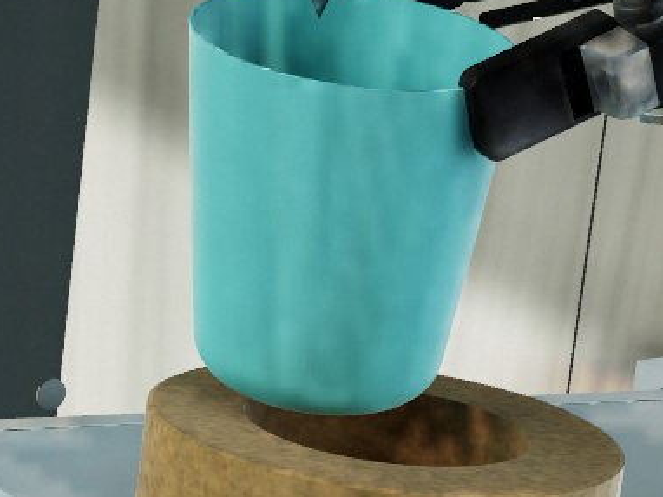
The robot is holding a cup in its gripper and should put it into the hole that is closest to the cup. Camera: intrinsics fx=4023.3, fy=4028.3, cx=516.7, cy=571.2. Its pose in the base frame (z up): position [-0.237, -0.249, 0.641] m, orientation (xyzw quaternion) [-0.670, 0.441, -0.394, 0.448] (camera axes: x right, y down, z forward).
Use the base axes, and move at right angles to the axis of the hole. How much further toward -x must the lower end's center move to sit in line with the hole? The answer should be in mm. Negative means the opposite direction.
+9.2
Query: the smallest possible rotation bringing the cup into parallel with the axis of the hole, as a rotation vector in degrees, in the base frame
[-2, 7, 0]
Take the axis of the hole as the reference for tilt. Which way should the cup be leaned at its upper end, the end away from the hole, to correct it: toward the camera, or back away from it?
Back away from it
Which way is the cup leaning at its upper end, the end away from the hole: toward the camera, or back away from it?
Toward the camera
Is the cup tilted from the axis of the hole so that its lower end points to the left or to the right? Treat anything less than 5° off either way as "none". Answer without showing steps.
none
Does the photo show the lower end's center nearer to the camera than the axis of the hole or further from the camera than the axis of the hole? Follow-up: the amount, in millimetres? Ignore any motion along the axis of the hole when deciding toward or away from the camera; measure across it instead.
15.7 mm further
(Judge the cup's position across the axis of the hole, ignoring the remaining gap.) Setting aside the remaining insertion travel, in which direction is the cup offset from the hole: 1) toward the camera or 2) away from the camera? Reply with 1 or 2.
2
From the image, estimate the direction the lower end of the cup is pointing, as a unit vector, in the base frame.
[0.12, 0.04, -0.99]
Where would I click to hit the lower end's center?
(313, 381)
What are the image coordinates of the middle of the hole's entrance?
(387, 424)
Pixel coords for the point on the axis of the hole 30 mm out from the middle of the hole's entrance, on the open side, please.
(403, 299)
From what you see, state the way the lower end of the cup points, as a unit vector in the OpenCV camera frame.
[-0.13, 0.90, 0.40]
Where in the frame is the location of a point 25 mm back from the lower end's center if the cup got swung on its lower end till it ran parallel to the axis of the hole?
(326, 277)
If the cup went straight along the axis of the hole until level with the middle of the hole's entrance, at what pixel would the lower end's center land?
(311, 397)
